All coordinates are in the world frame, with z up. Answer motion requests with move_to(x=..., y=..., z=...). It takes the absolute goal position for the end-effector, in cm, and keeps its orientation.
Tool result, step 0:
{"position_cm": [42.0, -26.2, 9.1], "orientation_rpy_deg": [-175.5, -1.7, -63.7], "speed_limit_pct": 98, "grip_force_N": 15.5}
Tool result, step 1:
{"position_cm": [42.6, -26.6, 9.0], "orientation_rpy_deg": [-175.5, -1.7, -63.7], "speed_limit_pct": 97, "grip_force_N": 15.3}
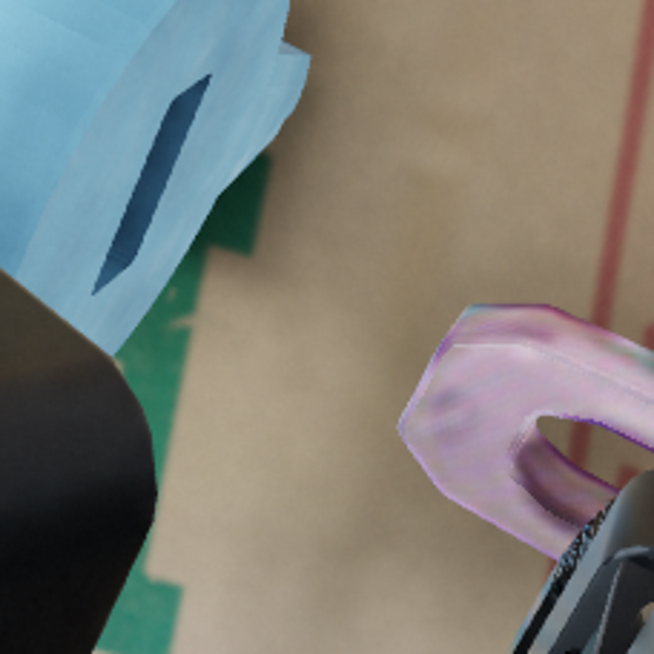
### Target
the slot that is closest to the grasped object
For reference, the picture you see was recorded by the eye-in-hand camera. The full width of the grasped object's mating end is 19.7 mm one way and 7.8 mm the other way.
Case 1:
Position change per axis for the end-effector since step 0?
[0.6, -0.4, -0.1]
